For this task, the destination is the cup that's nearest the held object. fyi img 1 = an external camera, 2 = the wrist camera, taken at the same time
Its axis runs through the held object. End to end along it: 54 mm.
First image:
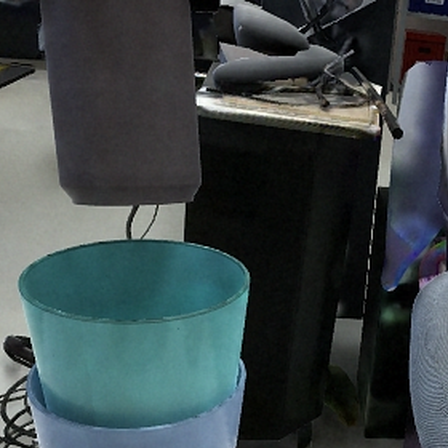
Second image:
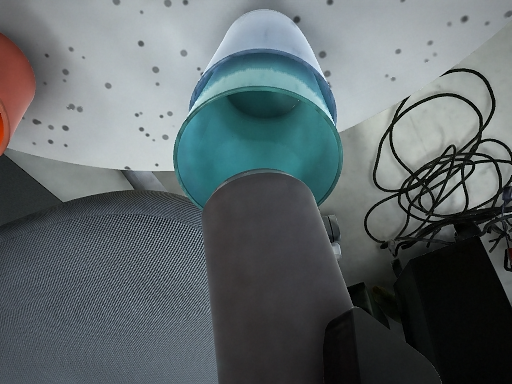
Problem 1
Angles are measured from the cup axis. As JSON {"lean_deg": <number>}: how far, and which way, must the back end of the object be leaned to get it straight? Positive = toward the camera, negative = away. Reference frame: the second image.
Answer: {"lean_deg": 9}
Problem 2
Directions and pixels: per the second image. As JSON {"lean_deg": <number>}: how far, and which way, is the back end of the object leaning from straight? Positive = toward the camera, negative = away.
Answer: {"lean_deg": -9}
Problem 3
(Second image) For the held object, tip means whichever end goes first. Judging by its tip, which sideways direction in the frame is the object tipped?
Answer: Left
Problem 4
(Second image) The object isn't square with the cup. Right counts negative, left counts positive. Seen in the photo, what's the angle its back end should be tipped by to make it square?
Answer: 12°
